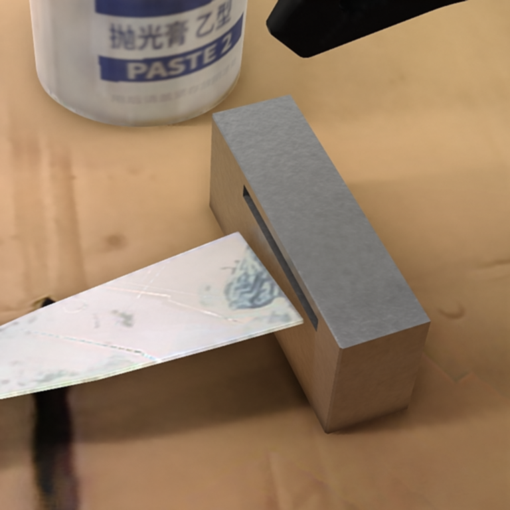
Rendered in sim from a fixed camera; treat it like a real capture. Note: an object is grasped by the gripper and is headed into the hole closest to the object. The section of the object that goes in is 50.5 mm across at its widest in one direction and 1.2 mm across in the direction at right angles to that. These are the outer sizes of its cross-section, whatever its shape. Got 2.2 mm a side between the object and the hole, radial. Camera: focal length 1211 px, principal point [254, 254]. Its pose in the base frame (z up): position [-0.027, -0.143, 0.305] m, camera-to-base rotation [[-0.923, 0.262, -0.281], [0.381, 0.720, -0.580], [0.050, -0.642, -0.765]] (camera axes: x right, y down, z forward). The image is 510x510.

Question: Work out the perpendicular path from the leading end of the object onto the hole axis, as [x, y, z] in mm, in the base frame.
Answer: [0.0, -1.1, 6.4]
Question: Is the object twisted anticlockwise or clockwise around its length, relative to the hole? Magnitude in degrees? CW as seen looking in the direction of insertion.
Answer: anticlockwise, 17°
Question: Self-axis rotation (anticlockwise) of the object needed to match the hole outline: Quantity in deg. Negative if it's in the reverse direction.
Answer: -17
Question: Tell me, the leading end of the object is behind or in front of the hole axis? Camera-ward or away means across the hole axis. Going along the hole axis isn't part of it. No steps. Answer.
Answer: behind
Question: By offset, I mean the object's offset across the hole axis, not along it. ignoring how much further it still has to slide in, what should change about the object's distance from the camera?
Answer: make it closer
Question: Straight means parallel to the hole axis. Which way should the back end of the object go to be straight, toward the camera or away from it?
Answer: Toward the camera, by 2°.
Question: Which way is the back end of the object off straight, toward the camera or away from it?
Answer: Away from the camera, by 2°.
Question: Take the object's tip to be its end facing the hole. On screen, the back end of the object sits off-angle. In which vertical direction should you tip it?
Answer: Up
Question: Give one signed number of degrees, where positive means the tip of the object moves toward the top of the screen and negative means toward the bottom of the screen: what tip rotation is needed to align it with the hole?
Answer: -2
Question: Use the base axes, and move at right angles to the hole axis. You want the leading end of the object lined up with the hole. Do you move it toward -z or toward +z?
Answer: +z
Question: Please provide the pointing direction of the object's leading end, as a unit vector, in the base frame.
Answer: [-1.00, -0.01, 0.04]
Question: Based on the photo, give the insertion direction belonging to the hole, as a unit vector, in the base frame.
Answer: [-1.00, 0.00, 0.00]
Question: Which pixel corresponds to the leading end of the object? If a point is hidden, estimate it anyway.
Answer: [269, 274]
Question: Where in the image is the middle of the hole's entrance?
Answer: [278, 255]
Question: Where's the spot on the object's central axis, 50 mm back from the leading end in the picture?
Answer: [107, 327]
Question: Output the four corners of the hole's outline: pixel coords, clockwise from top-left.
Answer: [243, 183], [318, 320], [316, 332], [242, 196]
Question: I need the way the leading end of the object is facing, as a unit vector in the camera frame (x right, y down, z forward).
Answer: [0.92, -0.30, 0.25]
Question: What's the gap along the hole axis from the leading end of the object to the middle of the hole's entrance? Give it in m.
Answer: 0.0029 m
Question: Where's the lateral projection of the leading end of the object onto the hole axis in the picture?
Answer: [269, 257]
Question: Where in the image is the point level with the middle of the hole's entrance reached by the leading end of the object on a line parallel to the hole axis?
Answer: [278, 271]
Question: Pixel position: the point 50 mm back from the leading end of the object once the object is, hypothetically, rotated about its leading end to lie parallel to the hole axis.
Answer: [106, 321]
